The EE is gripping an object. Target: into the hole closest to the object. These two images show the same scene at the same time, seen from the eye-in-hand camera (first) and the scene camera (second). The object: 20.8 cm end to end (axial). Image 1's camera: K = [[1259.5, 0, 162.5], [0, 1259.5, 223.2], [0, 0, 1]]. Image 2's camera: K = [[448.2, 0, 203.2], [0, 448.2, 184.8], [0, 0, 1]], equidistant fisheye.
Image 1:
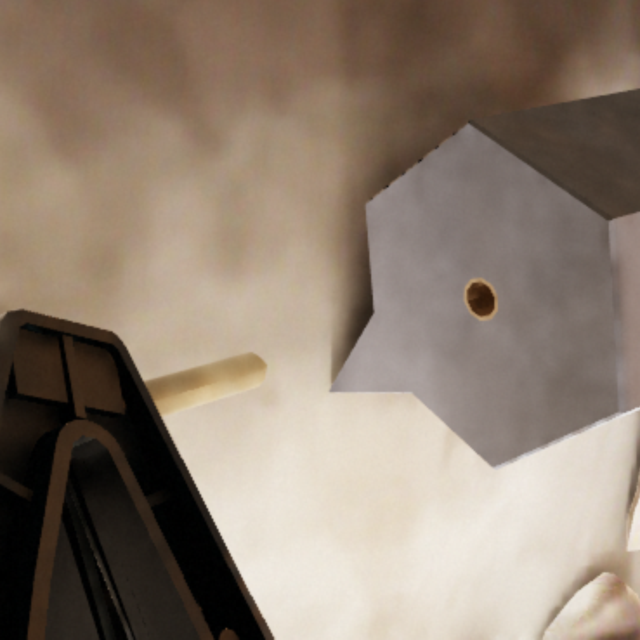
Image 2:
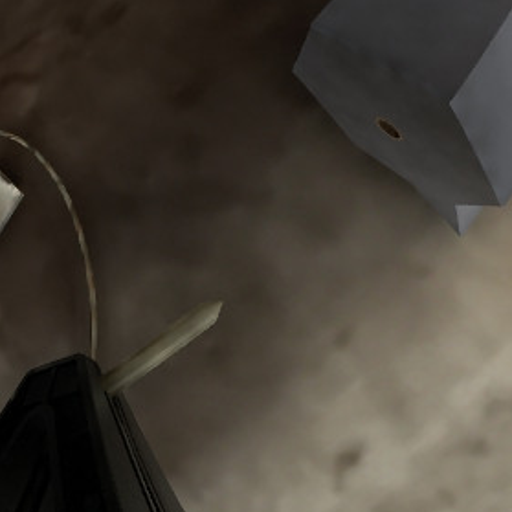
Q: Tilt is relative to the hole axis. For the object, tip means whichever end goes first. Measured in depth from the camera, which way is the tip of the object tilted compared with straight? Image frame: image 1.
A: Away from the camera

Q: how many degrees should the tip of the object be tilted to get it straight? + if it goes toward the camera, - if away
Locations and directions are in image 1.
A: +15°

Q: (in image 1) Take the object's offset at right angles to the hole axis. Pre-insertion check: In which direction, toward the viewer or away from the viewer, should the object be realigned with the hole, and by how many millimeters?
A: Away from the viewer, 4.1 mm

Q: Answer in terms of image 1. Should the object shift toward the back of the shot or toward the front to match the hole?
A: Toward the back

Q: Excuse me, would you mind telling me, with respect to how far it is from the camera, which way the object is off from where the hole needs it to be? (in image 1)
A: Too near the camera
